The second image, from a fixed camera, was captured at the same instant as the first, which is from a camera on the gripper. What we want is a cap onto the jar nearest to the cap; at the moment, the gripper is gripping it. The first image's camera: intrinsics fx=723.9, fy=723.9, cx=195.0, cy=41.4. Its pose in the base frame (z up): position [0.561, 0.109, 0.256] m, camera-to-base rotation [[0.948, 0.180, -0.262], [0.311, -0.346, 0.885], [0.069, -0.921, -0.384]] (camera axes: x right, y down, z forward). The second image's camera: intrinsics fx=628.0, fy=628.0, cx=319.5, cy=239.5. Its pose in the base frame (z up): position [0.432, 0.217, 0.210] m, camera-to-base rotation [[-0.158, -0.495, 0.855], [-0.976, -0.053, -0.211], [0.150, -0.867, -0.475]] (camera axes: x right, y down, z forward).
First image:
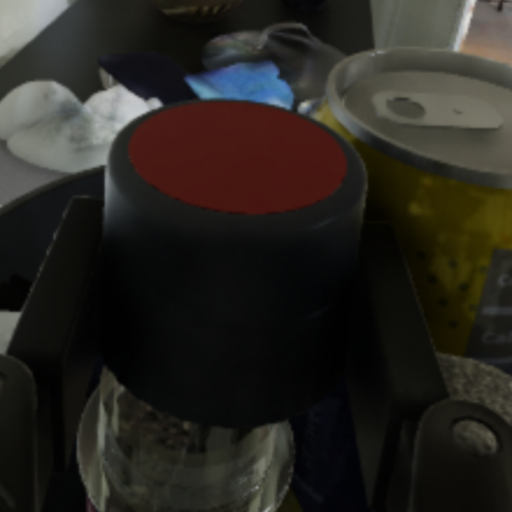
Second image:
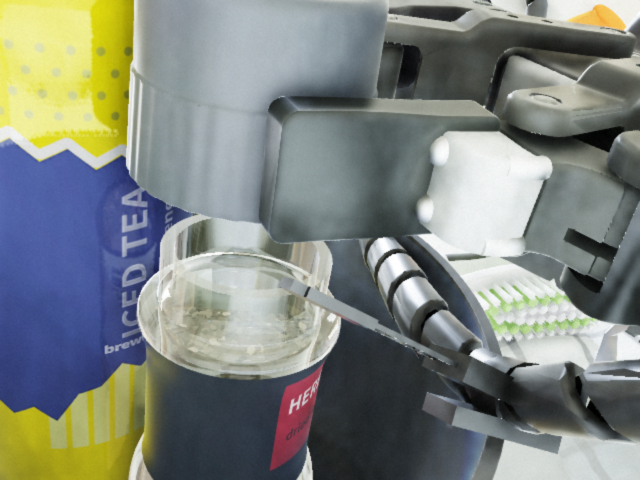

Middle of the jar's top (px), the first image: x=191, y=382
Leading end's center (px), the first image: x=221, y=320
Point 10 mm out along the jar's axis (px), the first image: x=195, y=340
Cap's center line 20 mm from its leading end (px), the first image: x=230, y=224
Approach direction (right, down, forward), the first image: [-0.07, 0.92, 0.38]
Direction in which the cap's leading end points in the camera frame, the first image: [-0.06, 0.93, 0.36]
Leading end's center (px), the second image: x=249, y=166
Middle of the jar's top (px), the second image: x=248, y=248
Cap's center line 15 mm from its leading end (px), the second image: x=256, y=88
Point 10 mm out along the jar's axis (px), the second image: x=253, y=202
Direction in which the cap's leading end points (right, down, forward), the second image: [-0.13, 0.86, 0.49]
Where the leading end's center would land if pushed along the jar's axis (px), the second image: x=242, y=237
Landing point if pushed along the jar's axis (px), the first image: x=214, y=385

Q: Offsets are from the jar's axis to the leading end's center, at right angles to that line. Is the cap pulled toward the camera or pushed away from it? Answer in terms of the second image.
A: pushed

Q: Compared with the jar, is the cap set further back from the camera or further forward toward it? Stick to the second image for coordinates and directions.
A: Further back

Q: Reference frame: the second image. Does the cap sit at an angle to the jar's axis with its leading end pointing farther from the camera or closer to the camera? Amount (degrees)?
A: 1° farther

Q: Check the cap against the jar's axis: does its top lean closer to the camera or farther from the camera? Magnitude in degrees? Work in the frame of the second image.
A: 1° closer

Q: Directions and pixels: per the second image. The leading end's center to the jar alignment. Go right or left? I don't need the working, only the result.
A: Right

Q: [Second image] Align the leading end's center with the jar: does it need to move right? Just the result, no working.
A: Yes
